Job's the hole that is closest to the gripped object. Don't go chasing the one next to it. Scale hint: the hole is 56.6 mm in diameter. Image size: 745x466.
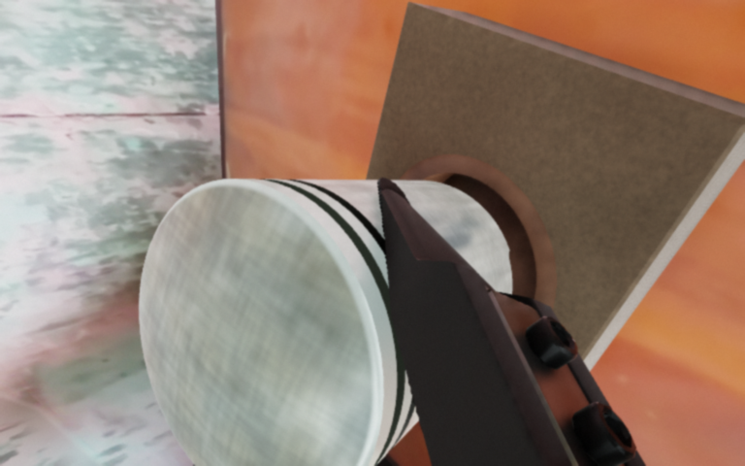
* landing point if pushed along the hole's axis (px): [453, 261]
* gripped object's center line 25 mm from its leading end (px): [374, 293]
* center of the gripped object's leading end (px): [418, 275]
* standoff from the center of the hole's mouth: 16.5 mm
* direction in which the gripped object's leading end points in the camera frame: [0.53, -0.10, 0.84]
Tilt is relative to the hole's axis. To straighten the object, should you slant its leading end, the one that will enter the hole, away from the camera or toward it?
toward
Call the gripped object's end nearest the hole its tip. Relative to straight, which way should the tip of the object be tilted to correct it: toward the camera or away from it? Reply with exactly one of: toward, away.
toward
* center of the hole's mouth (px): [453, 261]
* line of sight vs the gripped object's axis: 28°
